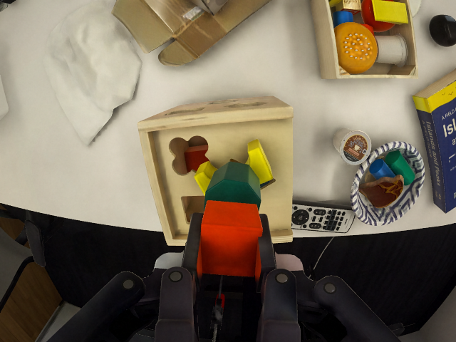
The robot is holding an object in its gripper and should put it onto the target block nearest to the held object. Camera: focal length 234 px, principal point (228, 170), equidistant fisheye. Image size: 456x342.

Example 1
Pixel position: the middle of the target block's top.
(231, 206)

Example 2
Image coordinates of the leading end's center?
(229, 224)

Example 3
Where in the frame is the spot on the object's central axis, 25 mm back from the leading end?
(229, 248)

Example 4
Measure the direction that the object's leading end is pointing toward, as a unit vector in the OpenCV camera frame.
[0.01, -0.27, 0.96]

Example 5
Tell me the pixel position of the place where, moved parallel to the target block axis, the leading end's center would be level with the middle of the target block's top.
(232, 205)

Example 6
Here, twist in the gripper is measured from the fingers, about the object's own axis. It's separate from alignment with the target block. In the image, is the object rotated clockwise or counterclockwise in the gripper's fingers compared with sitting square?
clockwise

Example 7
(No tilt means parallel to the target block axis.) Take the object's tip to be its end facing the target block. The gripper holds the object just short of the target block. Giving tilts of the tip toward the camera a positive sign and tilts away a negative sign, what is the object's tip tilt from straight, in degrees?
-6°

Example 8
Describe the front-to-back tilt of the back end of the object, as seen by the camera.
Leaning toward the camera

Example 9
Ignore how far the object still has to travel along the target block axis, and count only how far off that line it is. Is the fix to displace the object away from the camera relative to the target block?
Yes

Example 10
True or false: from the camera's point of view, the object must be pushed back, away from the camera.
True

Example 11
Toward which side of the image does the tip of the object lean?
Left

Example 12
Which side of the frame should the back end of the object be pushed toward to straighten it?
Left
